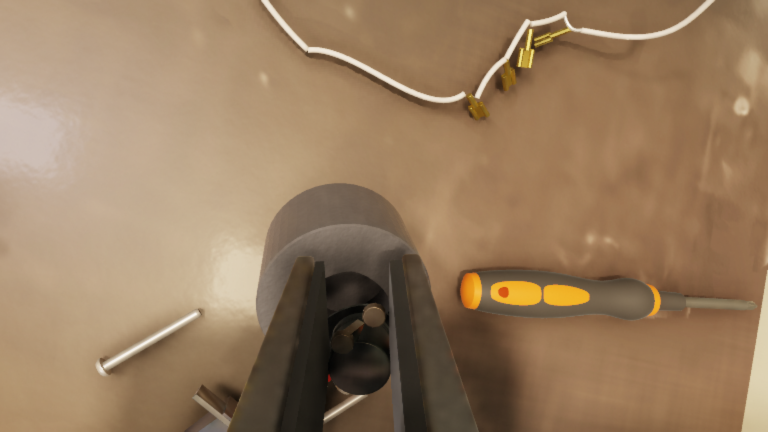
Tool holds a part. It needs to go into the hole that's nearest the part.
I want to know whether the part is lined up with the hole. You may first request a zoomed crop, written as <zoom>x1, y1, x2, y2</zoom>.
<zoom>290, 222, 500, 432</zoom>
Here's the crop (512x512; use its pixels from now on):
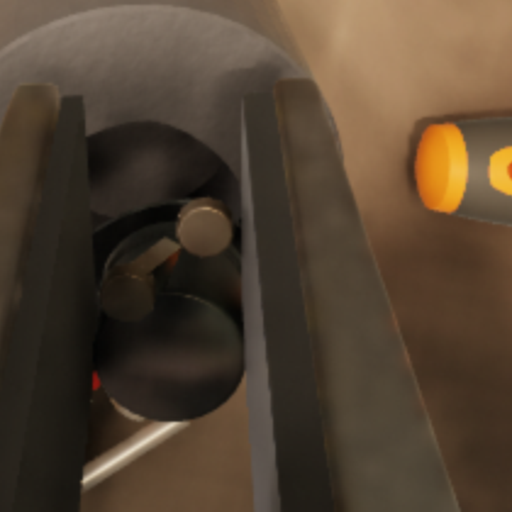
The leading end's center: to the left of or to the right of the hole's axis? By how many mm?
right, 3 mm
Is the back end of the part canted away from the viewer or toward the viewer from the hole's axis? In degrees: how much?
toward, 7.5°
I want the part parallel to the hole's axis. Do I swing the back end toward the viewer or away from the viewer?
away
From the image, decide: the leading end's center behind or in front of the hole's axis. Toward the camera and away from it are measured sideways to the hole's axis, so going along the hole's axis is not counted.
behind
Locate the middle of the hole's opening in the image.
(137, 202)
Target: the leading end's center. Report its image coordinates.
(176, 283)
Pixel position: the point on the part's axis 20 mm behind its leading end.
(166, 397)
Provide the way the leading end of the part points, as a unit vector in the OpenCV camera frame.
[0.00, -0.29, 0.96]
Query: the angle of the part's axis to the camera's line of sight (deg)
31.3°
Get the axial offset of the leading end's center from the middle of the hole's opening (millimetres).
13 mm
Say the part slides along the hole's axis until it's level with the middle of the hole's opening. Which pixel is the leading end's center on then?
(164, 218)
